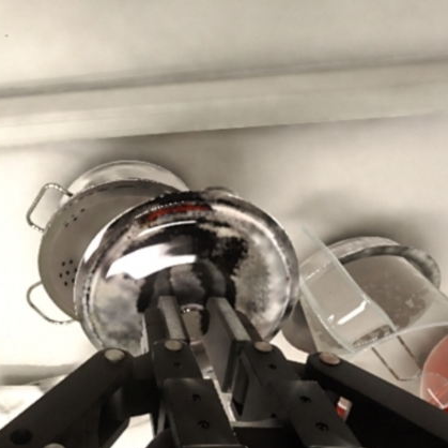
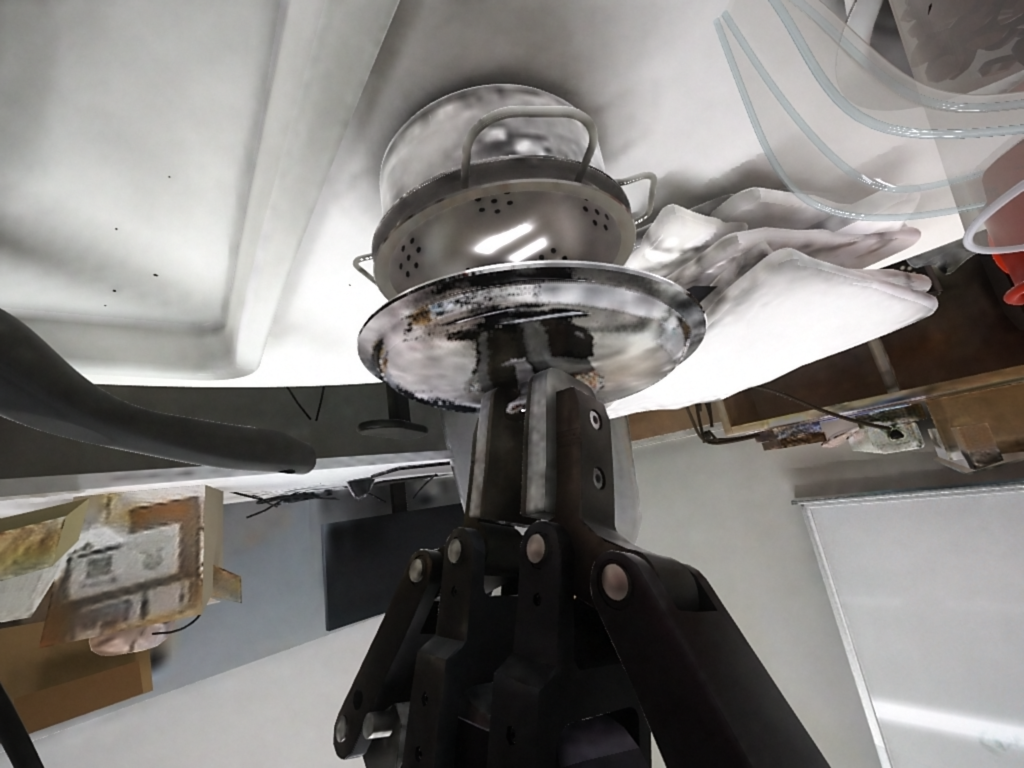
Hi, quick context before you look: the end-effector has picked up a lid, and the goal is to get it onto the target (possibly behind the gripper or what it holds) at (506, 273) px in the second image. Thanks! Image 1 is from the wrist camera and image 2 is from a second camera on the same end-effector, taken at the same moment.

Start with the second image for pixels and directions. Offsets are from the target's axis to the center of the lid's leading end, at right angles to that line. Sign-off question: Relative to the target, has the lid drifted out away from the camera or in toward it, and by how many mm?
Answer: In toward the camera, 30 mm

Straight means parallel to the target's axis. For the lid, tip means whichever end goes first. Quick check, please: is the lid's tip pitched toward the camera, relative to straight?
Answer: No

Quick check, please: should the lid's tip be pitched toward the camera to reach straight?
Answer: Yes

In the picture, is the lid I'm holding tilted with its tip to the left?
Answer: No

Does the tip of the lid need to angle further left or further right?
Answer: Further left

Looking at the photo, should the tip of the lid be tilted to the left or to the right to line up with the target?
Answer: To the left.
